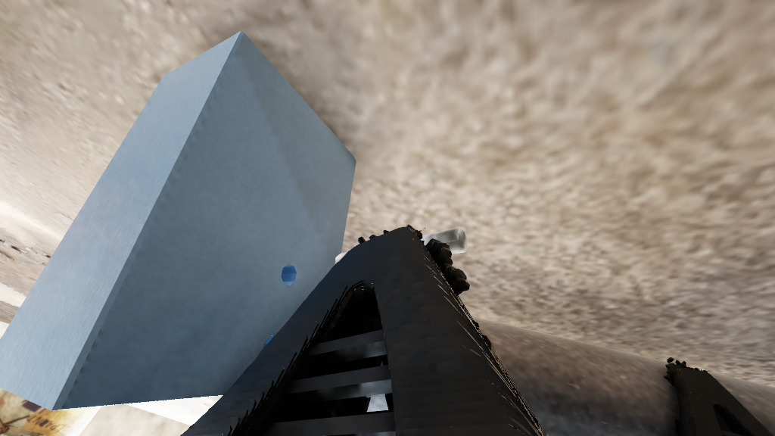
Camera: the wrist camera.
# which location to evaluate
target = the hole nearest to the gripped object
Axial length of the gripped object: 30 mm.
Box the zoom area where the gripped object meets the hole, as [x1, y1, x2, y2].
[250, 220, 350, 320]
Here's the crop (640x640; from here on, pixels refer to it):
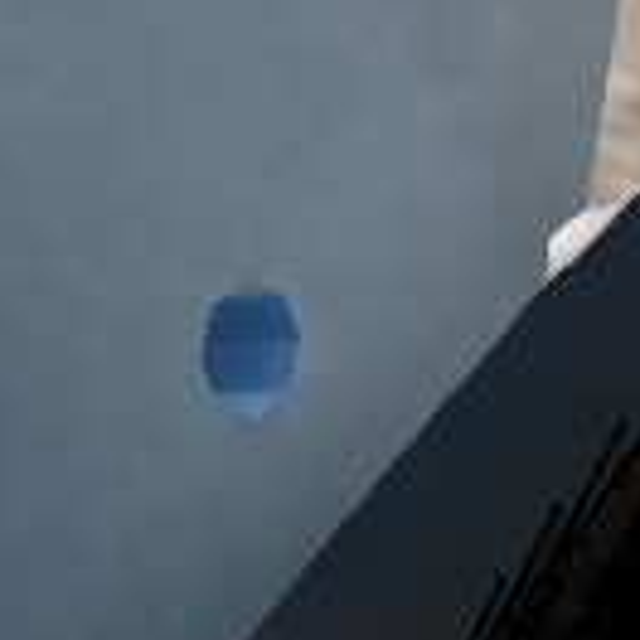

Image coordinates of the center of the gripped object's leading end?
(582, 277)

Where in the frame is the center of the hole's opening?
(251, 349)

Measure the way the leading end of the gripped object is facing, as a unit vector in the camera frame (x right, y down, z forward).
[-0.84, 0.23, 0.49]

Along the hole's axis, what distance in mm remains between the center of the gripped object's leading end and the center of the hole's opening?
16.8 mm

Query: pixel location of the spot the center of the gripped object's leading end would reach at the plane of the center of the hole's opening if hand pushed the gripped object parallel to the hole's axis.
(240, 296)

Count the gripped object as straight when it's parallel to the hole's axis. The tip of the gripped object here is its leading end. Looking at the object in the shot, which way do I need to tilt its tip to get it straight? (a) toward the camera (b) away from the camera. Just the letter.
a

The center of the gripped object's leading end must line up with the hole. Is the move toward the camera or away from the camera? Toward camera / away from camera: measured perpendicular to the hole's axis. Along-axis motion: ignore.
away

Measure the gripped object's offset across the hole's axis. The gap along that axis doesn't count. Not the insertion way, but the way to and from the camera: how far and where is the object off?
0.7 mm too close to the camera

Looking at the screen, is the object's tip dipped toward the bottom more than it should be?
Yes

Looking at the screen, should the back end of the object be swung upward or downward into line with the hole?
downward
